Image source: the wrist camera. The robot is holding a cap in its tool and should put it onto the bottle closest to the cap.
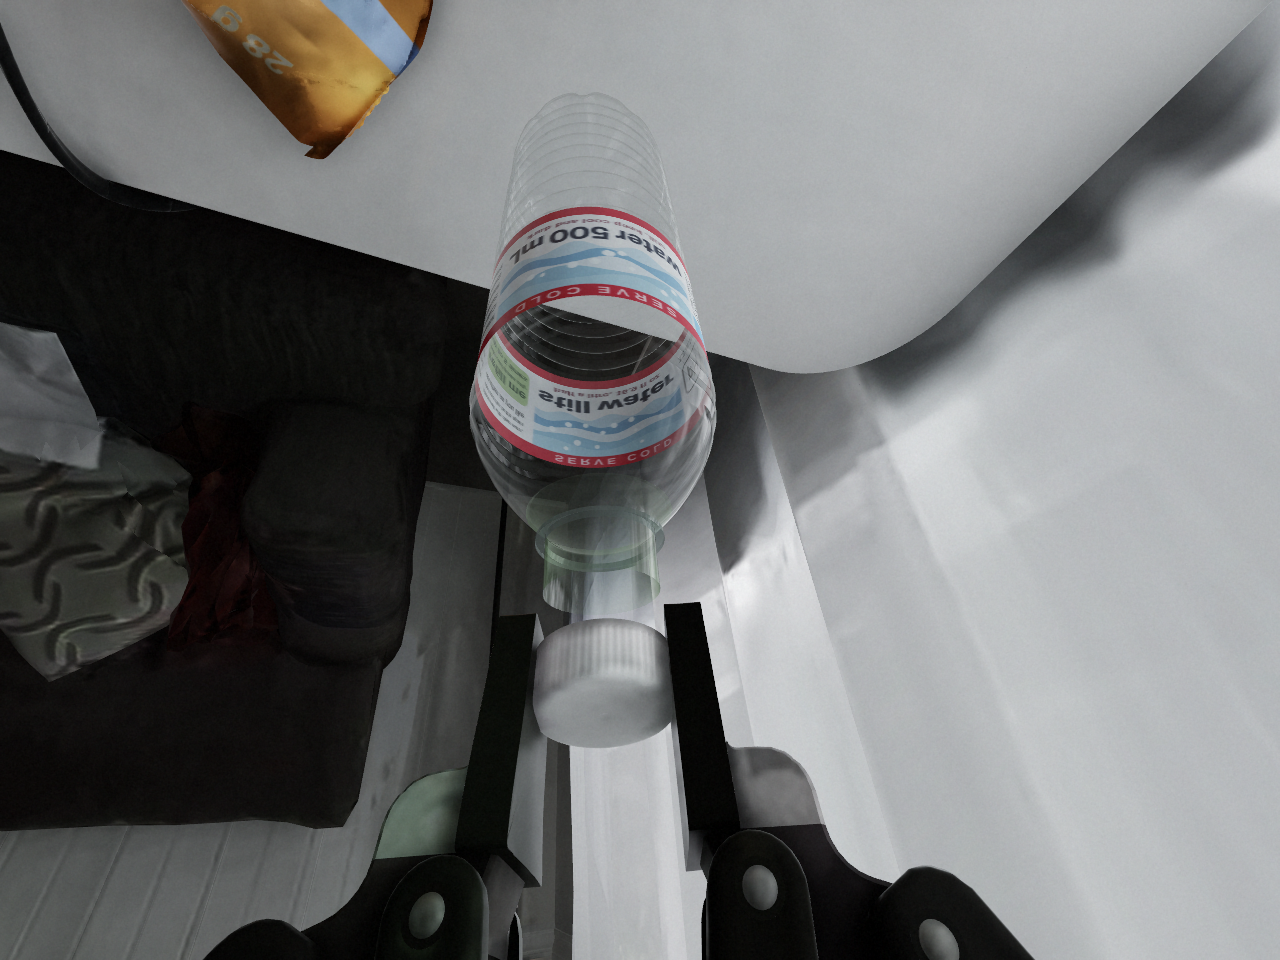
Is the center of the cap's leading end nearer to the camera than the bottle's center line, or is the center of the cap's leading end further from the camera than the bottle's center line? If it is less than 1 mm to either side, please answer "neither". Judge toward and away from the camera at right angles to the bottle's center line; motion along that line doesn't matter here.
Further
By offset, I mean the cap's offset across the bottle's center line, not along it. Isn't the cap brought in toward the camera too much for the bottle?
No
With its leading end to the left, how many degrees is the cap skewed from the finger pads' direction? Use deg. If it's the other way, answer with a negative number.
+1
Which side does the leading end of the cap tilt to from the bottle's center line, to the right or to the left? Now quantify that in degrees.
1° right
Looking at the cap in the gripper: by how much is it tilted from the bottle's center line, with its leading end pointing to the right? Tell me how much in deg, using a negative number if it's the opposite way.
+1
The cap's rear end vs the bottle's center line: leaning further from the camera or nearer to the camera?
Nearer
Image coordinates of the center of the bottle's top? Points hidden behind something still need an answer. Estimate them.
(600, 545)
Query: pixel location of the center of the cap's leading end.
(604, 660)
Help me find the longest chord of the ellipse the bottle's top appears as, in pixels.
130
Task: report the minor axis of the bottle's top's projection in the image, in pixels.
61
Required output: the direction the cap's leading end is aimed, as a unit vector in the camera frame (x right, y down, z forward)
[-0.07, -0.62, 0.78]
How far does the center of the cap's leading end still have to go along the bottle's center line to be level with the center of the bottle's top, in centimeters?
2.32 cm
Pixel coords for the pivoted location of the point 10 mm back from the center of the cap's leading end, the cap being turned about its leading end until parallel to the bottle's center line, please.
(606, 716)
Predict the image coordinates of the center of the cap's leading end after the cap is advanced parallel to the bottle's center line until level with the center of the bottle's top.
(600, 554)
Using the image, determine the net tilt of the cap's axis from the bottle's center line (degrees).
16
